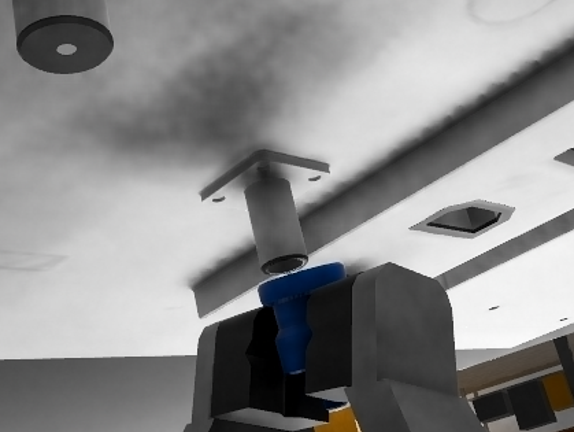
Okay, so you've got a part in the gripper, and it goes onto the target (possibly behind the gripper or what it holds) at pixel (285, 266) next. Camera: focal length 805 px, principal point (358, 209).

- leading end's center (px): (299, 274)
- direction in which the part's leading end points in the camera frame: [-0.28, -0.95, 0.13]
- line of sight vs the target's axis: 71°
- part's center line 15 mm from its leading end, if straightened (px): (321, 363)
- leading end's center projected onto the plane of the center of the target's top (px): (294, 251)
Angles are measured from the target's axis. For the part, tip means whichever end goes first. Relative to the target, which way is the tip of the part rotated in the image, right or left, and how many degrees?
Left, 2 degrees
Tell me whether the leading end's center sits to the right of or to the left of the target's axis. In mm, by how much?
2.0 mm right
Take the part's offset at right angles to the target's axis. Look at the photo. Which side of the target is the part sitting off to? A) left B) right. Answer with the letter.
B
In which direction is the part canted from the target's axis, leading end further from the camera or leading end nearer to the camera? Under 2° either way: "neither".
nearer
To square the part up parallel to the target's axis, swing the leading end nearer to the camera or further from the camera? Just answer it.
further
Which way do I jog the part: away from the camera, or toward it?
away
